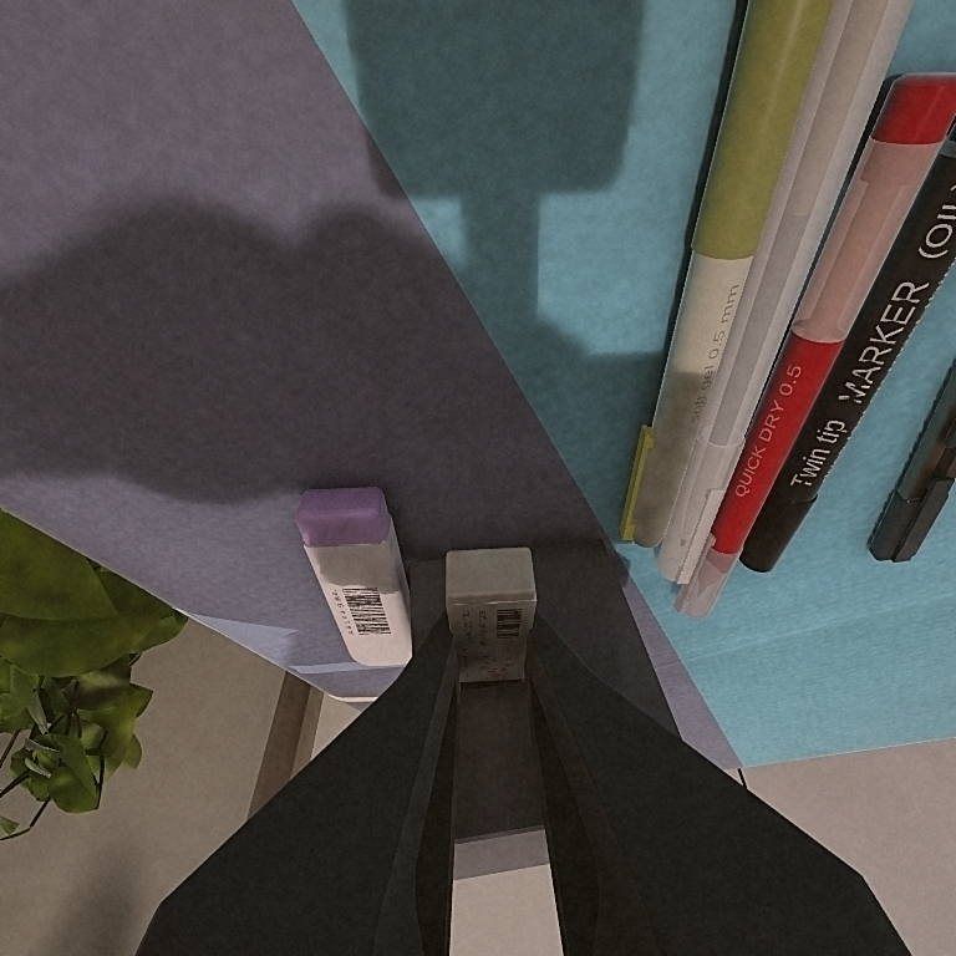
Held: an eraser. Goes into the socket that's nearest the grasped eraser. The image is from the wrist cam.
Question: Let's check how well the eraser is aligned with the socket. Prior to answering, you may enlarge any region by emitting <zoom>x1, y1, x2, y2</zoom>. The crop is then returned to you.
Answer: <zoom>290, 470, 630, 810</zoom>
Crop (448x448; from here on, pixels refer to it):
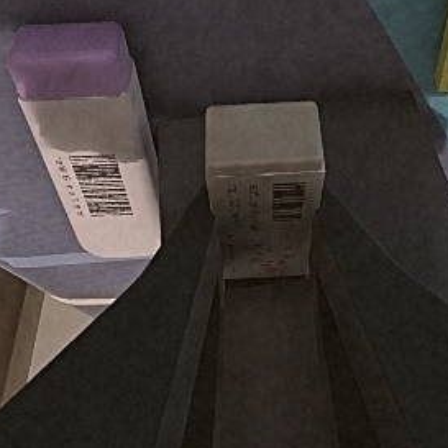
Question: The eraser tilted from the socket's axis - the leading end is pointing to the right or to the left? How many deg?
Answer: left, 1°
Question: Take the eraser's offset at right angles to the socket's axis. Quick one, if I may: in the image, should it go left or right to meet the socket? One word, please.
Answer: right
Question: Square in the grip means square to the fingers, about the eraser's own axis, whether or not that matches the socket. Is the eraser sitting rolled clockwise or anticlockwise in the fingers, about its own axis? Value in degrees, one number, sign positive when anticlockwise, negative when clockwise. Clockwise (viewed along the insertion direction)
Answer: +1
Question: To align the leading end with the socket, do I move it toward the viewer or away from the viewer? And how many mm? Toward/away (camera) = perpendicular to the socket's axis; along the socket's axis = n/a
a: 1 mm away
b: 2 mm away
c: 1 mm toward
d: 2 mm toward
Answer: b
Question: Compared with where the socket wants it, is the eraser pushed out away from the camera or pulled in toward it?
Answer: Pulled in
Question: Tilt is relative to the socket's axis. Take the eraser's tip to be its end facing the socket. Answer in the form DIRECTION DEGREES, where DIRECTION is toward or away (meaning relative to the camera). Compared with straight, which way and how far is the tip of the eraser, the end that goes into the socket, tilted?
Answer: away 8
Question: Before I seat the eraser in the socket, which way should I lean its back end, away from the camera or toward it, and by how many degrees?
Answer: Away from the camera, by 8 degrees.
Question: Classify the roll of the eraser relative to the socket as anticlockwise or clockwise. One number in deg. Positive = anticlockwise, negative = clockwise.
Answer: -5
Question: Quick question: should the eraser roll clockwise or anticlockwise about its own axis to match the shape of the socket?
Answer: anticlockwise
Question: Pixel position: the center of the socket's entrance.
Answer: (267, 251)
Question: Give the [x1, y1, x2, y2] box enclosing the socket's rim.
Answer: [216, 214, 321, 291]
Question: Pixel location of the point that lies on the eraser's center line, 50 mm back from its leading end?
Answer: (263, 134)
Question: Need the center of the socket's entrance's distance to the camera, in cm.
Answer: 14.1 cm
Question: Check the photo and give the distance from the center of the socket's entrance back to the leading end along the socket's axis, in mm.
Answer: 3 mm
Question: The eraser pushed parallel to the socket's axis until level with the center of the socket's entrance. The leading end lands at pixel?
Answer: (263, 261)
